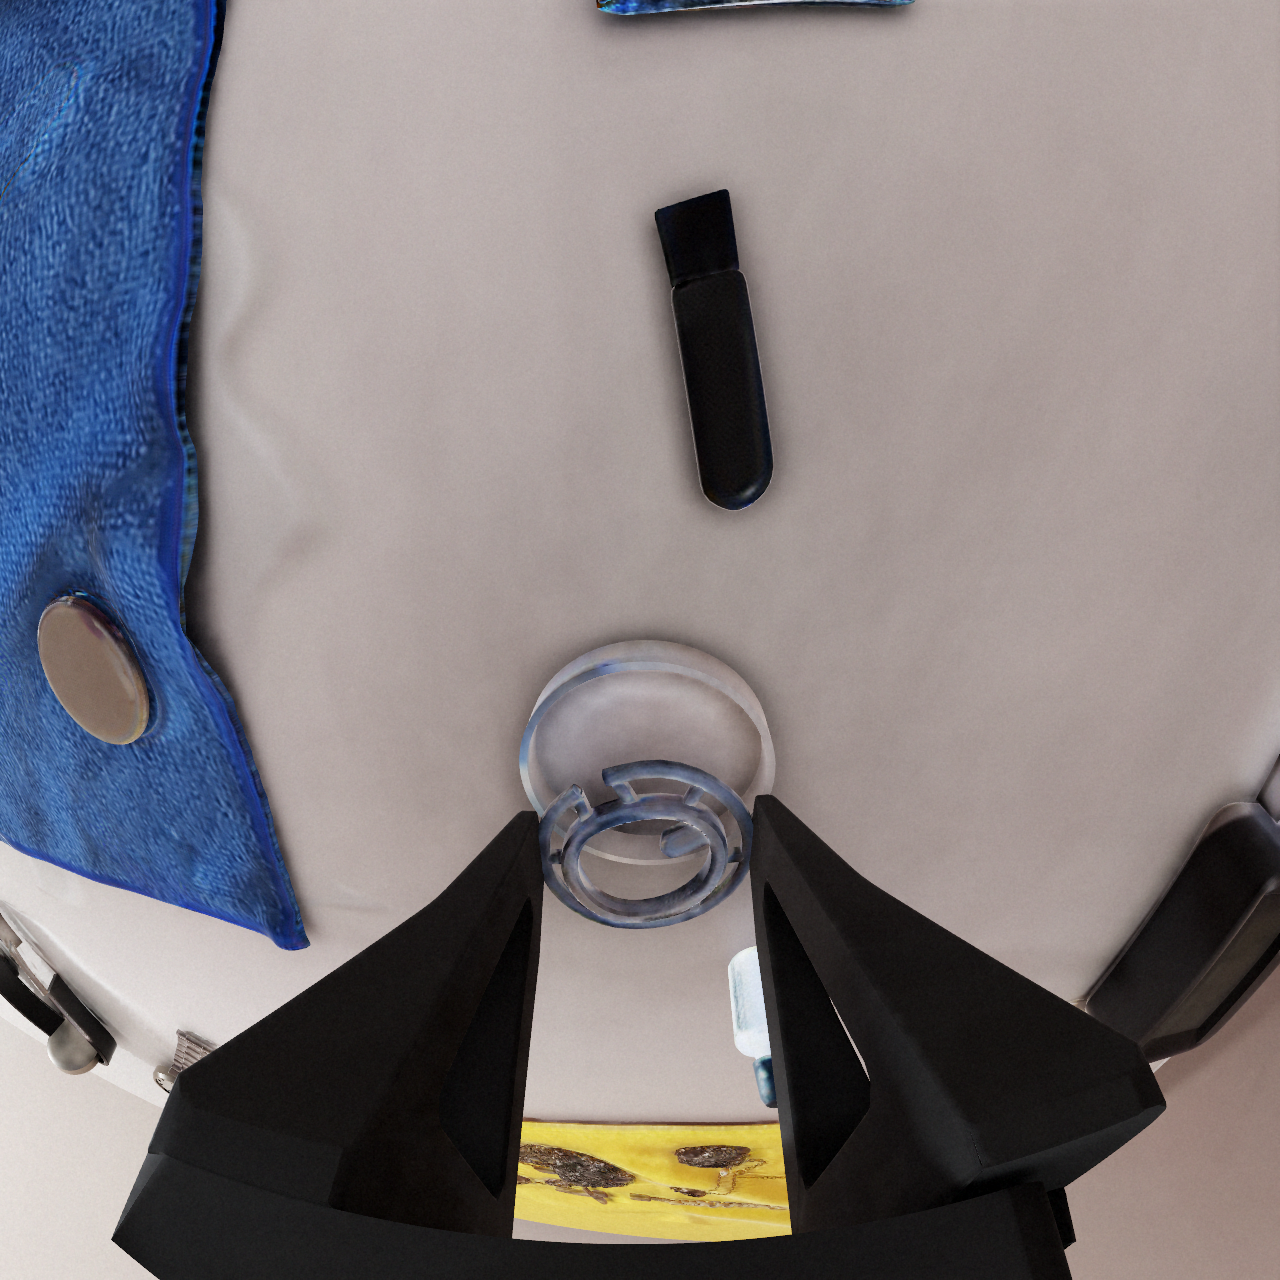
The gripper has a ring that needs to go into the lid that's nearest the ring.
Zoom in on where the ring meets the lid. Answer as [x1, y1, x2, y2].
[400, 610, 900, 1110]
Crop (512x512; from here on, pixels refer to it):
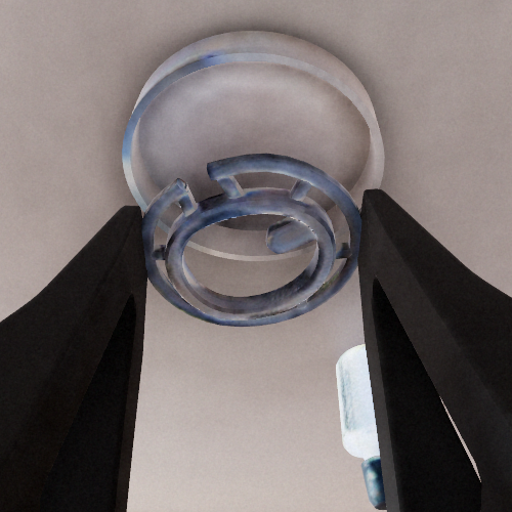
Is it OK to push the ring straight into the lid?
Not yet. Swing the ring's back end 3° to the left, pivoting on its leading end. Move the ring 7.0 mm nearer to the camera. Then slide it straight in.
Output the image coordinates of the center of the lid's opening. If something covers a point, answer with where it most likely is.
(252, 169)
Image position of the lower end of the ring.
(247, 243)
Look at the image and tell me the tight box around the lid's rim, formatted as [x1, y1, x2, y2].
[130, 61, 375, 256]
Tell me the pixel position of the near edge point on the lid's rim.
(259, 60)
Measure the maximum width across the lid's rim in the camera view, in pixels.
245 px
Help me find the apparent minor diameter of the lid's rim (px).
193 px
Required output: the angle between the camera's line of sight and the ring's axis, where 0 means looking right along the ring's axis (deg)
43°
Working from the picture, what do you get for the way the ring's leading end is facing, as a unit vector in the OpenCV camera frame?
[-0.01, -0.42, 0.91]
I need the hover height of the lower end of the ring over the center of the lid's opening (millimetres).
12.3 mm
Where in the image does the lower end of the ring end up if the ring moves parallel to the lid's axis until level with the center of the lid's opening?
(250, 198)
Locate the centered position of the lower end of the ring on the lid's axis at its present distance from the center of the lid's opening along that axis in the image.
(249, 214)
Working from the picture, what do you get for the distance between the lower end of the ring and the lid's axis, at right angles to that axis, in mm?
7.0 mm
